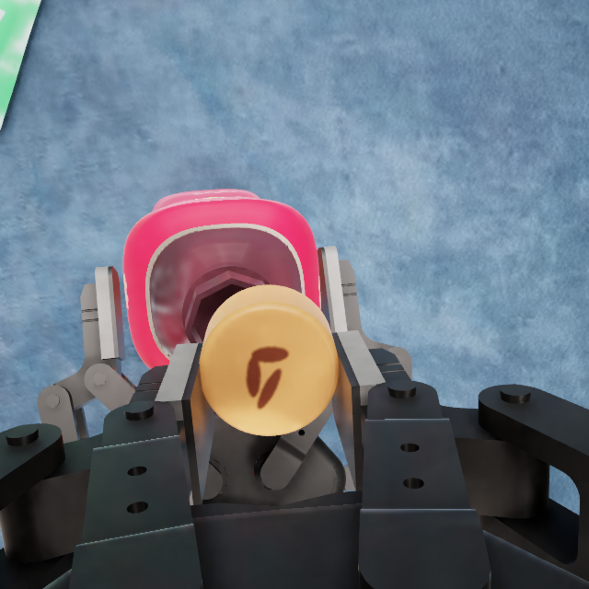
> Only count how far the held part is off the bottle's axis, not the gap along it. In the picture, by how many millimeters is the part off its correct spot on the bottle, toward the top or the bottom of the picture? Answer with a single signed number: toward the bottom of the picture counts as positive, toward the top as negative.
+2.5 mm
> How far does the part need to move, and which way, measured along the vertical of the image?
2.5 mm toward the top
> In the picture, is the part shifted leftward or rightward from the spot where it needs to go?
It's shifted rightward.
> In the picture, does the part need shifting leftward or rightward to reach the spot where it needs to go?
It needs shifting leftward.
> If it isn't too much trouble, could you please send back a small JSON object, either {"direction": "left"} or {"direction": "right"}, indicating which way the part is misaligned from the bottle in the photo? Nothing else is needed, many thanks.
{"direction": "right"}
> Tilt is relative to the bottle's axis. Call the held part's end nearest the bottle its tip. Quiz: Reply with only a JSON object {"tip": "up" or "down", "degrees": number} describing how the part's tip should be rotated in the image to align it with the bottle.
{"tip": "down", "degrees": 3}
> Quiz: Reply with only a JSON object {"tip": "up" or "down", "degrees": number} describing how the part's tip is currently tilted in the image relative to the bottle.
{"tip": "up", "degrees": 3}
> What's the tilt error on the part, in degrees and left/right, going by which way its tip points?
6° right
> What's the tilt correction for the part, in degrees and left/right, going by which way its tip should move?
6° left
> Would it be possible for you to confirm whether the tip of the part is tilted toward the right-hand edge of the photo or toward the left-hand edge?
It is tilted toward the right-hand edge.
